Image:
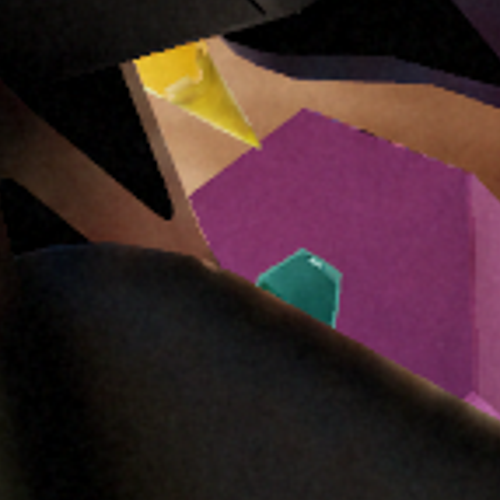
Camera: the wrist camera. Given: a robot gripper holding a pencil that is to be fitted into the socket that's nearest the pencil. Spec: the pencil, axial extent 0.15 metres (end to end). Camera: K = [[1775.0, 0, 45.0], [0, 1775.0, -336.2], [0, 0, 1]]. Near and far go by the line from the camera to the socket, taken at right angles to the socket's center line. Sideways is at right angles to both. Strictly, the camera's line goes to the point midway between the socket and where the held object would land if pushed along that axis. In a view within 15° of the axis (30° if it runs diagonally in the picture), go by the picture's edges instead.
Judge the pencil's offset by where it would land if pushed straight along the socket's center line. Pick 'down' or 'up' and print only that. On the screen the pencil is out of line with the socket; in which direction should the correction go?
down
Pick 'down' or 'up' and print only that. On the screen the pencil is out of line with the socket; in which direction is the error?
up
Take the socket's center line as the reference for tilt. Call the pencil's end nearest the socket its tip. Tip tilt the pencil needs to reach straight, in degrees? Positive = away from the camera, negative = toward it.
+2°
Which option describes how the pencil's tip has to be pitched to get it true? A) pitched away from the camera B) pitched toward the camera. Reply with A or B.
A
